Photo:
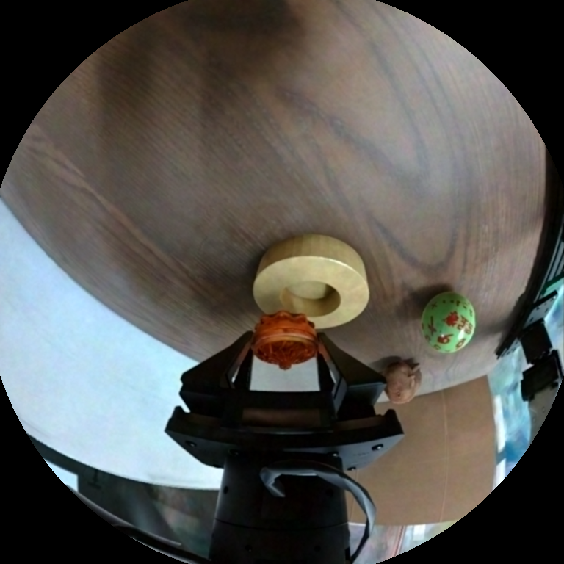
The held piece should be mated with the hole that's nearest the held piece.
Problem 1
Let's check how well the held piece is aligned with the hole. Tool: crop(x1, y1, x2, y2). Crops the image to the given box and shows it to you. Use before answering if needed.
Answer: crop(180, 210, 370, 400)
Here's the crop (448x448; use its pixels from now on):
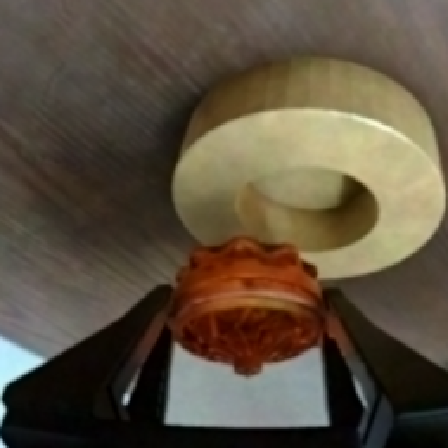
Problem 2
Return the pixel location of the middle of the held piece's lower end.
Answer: (247, 277)
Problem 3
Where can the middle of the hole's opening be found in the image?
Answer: (307, 214)
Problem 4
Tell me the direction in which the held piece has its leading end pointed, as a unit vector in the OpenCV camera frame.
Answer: [0.00, -0.70, 0.71]
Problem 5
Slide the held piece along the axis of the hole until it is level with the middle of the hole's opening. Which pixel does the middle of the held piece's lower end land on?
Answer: (255, 217)
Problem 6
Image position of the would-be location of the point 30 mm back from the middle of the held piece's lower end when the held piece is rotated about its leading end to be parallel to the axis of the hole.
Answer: (235, 357)
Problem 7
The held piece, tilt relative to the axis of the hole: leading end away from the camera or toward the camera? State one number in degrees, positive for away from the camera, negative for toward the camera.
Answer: 4
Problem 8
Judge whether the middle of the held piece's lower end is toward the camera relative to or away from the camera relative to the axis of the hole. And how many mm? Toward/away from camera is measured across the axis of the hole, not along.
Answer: away, 6 mm
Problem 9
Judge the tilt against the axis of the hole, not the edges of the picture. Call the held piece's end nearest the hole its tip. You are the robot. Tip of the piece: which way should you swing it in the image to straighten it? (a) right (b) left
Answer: a
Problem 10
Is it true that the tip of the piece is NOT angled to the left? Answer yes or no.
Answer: no
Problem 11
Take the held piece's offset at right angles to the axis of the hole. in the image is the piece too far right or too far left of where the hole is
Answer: too far left
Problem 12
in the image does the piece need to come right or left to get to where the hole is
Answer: right
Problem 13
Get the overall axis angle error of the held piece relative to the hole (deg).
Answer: 9°
